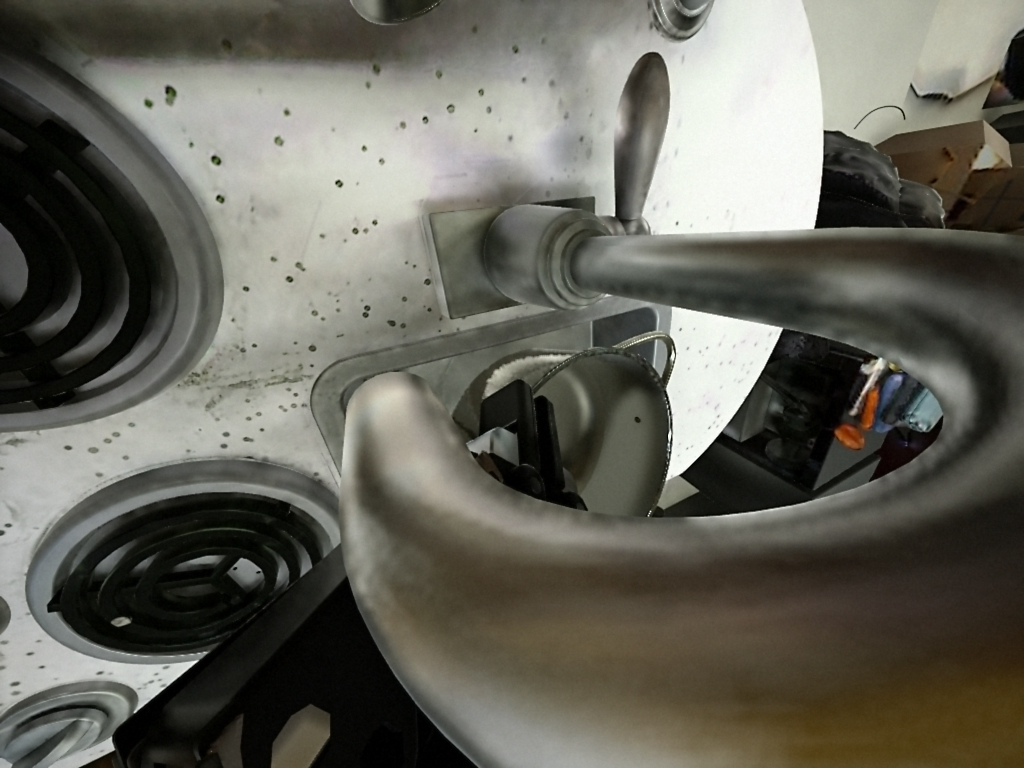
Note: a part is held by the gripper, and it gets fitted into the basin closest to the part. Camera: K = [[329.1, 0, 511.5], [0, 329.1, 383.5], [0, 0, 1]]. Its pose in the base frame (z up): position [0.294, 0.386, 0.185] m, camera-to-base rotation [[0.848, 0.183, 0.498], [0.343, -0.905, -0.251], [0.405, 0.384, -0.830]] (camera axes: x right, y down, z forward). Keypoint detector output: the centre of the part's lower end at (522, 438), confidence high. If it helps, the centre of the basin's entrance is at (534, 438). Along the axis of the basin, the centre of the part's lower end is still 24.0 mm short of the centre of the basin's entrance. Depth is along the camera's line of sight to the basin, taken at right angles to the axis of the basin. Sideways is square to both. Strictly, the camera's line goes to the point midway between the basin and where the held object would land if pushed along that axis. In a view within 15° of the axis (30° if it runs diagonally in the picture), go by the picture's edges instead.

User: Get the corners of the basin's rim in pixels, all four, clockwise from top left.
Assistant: (332, 386), (660, 302), (643, 466), (408, 573)
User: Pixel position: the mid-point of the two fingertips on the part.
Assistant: (515, 401)
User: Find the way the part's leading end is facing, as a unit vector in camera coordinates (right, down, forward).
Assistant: [-0.55, -0.19, 0.82]
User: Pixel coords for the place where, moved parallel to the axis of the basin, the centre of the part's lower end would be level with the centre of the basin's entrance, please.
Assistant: (508, 421)
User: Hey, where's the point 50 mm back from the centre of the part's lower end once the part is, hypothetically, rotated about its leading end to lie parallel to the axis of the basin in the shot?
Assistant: (565, 489)
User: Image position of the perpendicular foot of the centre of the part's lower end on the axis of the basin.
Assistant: (550, 456)
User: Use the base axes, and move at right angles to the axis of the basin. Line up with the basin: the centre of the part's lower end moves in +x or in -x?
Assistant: +x
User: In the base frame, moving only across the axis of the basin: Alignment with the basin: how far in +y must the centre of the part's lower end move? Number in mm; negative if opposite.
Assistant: -10.9
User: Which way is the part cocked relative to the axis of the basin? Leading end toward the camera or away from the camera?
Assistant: away
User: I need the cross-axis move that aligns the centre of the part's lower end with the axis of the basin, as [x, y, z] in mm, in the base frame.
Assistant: [27.2, -10.9, 0.0]
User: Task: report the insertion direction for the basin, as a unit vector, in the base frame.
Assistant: [0.00, 0.00, -1.00]
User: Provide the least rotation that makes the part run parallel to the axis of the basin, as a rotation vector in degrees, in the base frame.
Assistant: [13, -5, 0]
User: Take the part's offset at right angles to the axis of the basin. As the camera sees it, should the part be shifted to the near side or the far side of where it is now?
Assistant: the far side
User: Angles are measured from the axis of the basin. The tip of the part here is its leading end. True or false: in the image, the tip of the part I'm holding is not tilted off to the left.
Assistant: False
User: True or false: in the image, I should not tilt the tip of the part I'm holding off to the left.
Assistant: True
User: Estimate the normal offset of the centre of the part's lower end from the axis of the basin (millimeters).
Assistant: 29.3 mm
